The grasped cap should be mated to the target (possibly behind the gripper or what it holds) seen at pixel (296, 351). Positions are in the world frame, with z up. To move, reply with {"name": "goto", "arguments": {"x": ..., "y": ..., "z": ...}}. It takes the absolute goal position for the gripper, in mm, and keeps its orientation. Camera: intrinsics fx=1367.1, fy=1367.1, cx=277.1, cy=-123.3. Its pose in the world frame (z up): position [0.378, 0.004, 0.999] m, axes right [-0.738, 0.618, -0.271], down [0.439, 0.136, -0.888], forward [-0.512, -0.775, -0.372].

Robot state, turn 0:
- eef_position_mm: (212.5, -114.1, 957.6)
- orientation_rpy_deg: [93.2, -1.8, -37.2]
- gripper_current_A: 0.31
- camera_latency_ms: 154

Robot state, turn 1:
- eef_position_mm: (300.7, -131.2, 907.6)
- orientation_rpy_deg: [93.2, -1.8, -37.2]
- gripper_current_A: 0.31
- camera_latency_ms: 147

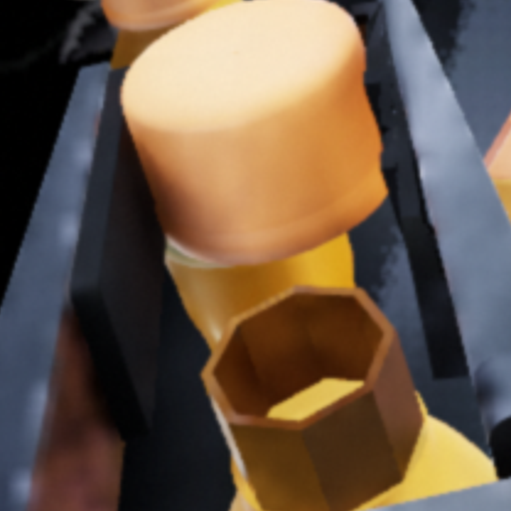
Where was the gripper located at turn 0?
(212.5, -114.1, 957.6)
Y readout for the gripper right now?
-131.2 mm
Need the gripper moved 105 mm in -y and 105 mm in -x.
{"name": "goto", "arguments": {"x": 195.7, "y": -236.2, "z": 907.6}}
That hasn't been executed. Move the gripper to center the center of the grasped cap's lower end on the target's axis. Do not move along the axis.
{"name": "goto", "arguments": {"x": 307.3, "y": -129.0, "z": 907.6}}
